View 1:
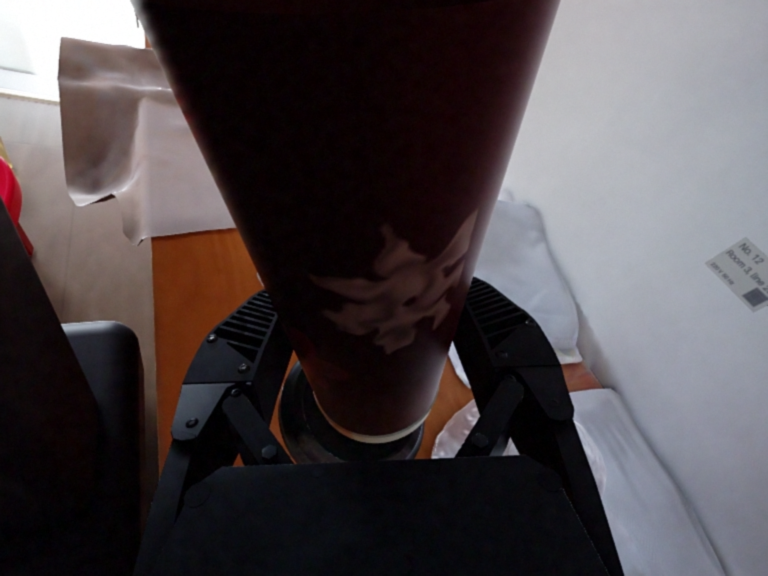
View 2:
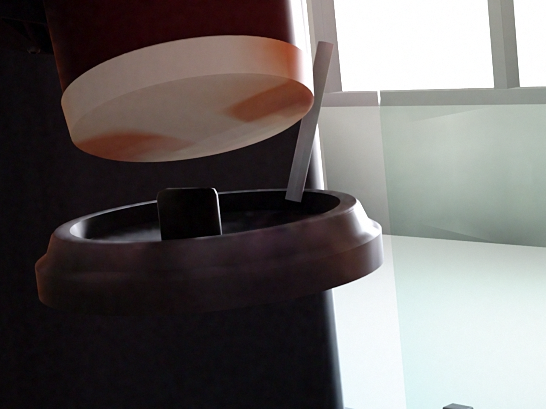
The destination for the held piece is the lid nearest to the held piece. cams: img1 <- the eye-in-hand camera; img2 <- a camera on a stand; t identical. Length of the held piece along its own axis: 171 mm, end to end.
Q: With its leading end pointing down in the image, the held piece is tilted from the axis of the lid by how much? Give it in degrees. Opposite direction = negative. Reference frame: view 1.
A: 4
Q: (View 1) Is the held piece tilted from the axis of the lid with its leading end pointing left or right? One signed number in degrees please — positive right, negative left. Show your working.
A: Leading end at (376, 384)
50 mm back along its center line: (373, 328)
If it were straight, that would be at (417, 338)
The difference has a component of 41.6 px left
At about 2.11 px/mm, that's 41.6 / 2.11 = 19.7 mm
Its back end leans asin(19.7 / 50) = 23° that way, so its leading end points right
Answer: 23
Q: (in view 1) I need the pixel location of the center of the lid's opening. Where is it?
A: (361, 400)
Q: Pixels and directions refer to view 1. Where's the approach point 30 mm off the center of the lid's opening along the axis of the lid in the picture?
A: (380, 379)
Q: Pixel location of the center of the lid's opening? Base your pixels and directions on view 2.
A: (205, 214)
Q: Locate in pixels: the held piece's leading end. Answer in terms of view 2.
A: (193, 123)
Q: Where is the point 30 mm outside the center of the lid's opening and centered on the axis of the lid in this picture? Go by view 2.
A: (192, 100)
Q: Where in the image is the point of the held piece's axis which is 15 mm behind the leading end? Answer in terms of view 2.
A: (184, 69)
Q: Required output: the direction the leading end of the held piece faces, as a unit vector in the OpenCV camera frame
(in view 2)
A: [0.17, 0.95, -0.25]
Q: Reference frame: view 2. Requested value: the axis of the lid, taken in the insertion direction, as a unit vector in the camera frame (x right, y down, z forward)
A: [0.10, 0.98, 0.15]
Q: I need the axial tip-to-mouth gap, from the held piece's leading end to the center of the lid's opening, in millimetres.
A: 24.2
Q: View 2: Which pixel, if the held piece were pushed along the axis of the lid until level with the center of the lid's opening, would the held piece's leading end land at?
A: (204, 214)
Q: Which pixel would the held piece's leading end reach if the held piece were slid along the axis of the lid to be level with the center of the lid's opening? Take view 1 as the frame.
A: (361, 400)
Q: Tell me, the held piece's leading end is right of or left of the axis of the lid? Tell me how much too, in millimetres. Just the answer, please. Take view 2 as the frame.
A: 0.4 mm left
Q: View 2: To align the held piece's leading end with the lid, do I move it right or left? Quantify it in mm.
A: 0.4 mm right
